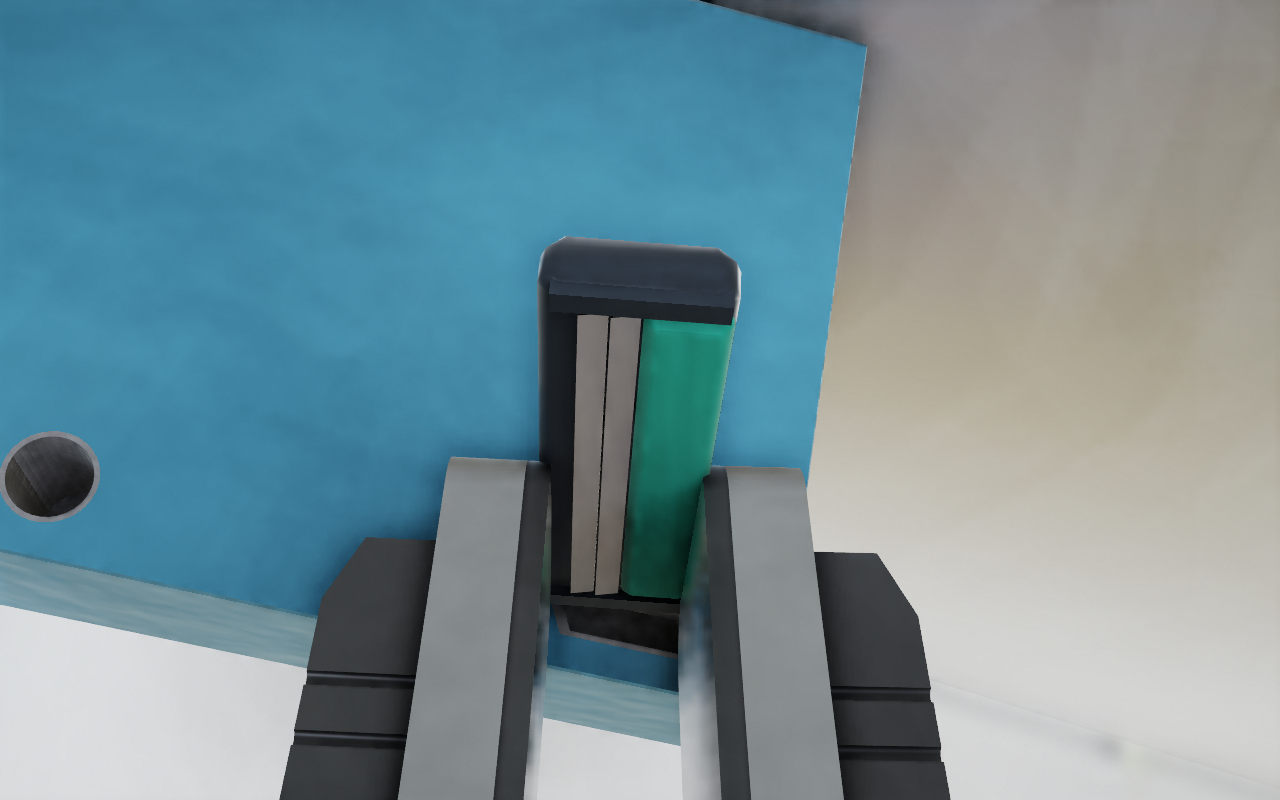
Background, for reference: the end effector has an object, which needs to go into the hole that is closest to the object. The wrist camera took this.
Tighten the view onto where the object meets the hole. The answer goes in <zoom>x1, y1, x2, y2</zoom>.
<zoom>400, 150, 1000, 750</zoom>
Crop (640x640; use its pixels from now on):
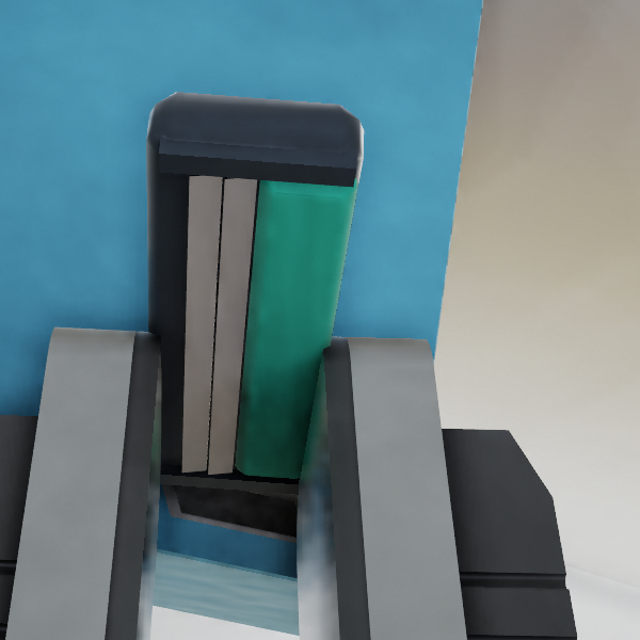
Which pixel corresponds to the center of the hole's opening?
(261, 486)
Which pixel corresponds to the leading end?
(229, 461)
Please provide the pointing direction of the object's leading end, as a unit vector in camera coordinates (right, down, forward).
[-0.05, 0.55, 0.83]
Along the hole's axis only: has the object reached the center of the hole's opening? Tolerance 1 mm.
no
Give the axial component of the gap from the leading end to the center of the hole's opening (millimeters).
5.0
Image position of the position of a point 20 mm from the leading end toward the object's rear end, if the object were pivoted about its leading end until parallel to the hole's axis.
(285, 382)
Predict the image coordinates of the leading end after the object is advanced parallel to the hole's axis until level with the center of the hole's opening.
(218, 477)
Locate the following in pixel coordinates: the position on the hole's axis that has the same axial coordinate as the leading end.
(274, 471)
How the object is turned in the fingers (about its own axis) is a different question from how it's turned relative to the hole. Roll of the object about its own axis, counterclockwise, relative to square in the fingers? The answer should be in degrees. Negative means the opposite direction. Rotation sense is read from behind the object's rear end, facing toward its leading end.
-3
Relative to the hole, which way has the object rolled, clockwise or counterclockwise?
counterclockwise
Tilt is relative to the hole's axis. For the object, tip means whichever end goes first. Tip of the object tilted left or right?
Right
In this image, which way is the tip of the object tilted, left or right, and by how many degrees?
Right, 7 degrees
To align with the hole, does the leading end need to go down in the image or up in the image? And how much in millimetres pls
0.6 mm down
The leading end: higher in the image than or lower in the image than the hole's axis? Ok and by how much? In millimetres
0.6 mm higher
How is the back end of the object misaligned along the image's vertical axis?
Tilted up
